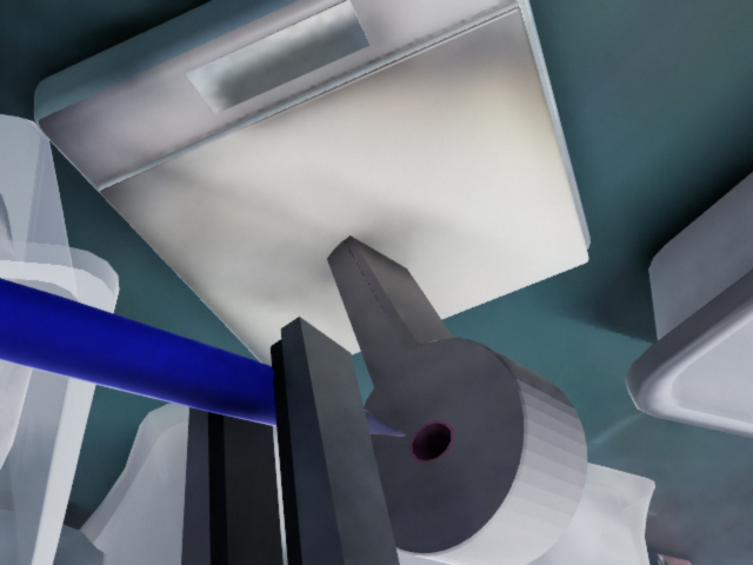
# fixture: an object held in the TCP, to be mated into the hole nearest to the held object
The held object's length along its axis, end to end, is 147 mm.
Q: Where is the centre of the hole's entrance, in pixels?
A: [431, 441]

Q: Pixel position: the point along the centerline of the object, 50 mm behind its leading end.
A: [241, 388]

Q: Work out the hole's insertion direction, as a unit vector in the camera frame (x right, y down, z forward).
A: [0.65, 0.35, 0.67]

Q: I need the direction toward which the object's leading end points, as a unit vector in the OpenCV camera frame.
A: [0.54, 0.28, 0.79]

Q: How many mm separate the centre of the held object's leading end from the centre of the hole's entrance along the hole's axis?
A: 12.2 mm

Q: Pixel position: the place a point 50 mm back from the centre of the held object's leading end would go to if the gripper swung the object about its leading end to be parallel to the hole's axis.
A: [213, 362]

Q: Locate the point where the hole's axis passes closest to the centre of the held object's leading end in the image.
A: [395, 427]

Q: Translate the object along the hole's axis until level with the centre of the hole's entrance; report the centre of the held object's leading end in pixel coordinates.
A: [440, 449]

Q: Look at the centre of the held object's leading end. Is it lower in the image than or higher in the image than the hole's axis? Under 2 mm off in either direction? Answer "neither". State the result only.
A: neither

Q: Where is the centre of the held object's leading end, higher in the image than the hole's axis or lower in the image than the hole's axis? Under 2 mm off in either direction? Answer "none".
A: none

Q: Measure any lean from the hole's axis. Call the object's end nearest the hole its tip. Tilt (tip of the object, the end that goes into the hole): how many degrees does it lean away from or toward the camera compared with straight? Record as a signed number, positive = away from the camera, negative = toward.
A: 10°

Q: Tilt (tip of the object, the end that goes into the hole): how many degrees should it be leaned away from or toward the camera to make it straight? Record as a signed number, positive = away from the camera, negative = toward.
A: -10°

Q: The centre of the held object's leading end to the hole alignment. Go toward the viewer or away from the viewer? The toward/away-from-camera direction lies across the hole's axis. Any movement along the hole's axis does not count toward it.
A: Away

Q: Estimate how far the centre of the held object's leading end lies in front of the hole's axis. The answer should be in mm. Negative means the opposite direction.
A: 3.1

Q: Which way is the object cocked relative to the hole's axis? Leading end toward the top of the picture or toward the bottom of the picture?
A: Up

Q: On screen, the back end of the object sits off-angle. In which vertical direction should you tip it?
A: Up
